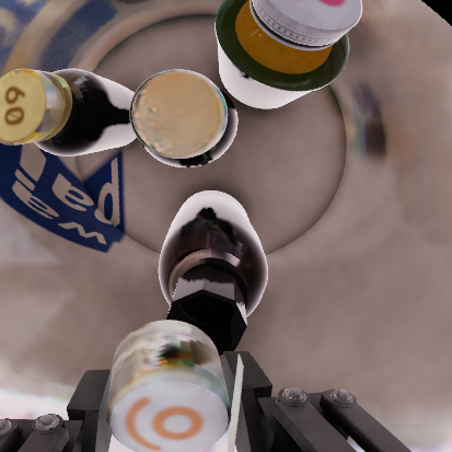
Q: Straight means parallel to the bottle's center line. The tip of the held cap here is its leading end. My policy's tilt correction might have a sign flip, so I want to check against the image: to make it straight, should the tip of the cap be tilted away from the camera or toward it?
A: The tip should be tilted toward the camera.
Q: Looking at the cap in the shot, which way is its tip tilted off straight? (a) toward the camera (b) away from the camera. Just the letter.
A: b
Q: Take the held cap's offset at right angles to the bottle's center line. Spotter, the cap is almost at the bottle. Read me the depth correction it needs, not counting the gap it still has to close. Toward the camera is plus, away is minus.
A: +5.7 mm
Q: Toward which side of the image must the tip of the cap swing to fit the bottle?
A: Right
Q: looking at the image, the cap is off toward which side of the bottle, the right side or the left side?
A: the left side
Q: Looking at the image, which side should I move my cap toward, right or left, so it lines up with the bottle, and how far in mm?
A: Right, 9.0 mm
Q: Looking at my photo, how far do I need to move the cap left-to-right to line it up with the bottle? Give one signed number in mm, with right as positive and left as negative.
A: +9.0 mm
